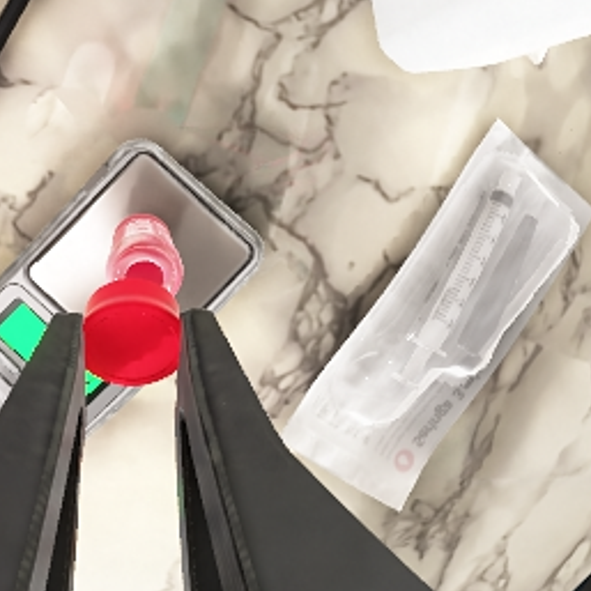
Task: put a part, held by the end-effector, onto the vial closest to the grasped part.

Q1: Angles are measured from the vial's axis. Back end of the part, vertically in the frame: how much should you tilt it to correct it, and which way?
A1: 22.9°, up
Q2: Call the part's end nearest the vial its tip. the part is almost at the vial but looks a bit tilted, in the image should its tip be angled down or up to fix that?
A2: its tip should be angled down.
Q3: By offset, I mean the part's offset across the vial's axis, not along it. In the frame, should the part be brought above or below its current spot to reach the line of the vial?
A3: Below
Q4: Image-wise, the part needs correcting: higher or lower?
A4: Lower
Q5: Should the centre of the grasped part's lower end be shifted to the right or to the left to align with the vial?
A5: Right
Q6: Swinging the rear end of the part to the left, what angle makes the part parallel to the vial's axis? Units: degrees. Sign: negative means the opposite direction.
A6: 0.0
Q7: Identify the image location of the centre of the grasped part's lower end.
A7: [132, 314]
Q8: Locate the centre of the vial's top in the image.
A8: [144, 280]
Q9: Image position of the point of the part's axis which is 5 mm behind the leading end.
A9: [131, 332]
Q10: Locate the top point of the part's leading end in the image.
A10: [132, 276]
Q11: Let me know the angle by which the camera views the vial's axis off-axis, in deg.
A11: 12.2 deg
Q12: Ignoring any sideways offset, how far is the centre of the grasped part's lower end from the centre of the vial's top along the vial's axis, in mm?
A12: Unclear when looking along the axis: about 25 to 40 mm. A side view would help.
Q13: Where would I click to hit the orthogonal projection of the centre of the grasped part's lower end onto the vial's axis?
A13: [148, 323]
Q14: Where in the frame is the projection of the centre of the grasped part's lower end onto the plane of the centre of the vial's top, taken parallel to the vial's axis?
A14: [132, 274]
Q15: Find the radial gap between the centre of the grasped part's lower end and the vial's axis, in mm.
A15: 3 mm
